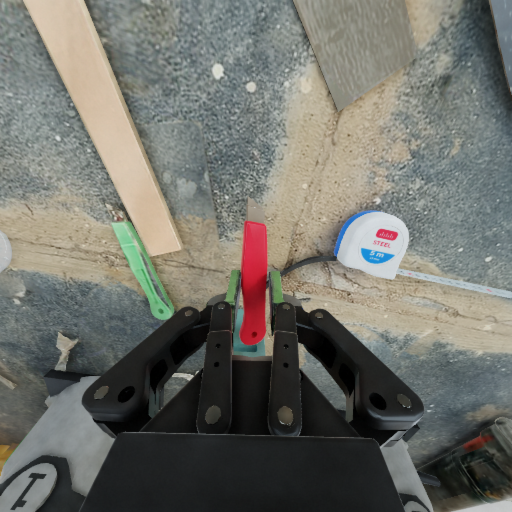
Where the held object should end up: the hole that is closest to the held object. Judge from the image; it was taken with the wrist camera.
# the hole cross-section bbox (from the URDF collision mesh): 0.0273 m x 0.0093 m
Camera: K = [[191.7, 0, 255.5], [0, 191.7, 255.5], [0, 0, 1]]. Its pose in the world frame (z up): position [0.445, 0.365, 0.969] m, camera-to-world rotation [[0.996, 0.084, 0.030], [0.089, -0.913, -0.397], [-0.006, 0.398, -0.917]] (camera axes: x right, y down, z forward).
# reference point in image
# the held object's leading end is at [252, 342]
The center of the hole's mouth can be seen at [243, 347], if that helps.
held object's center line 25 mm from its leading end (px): [252, 322]
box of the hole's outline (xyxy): [229, 343, 257, 352]
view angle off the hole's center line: 41 degrees
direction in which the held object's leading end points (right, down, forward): [-0.02, 0.92, 0.40]
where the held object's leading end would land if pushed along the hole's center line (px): [251, 348]
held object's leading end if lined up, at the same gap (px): [244, 342]
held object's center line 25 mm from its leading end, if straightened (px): [254, 322]
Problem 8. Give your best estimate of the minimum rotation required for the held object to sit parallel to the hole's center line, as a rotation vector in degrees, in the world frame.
[0, 0, -4]
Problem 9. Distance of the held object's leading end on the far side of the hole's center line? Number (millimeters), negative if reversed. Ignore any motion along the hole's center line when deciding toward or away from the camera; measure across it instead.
0
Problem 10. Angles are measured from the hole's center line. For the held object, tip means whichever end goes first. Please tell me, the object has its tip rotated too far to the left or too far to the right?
Too far to the right.
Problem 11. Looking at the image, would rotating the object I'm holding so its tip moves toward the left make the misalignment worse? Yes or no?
No
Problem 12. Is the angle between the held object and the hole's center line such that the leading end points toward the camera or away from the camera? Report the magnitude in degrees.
0 degrees
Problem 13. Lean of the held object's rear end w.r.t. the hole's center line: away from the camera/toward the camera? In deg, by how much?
0 degrees
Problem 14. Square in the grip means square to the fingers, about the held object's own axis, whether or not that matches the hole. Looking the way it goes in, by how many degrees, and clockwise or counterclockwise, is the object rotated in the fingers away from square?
It's rotated 20° counterclockwise away from square.
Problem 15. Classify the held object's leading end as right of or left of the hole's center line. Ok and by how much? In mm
8 mm right
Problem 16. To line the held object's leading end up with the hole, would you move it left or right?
left
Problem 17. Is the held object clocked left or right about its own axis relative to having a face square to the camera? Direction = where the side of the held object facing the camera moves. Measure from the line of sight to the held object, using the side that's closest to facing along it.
right
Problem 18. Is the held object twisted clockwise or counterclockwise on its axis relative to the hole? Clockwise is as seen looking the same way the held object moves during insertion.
counterclockwise
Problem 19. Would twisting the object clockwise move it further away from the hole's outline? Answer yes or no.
No
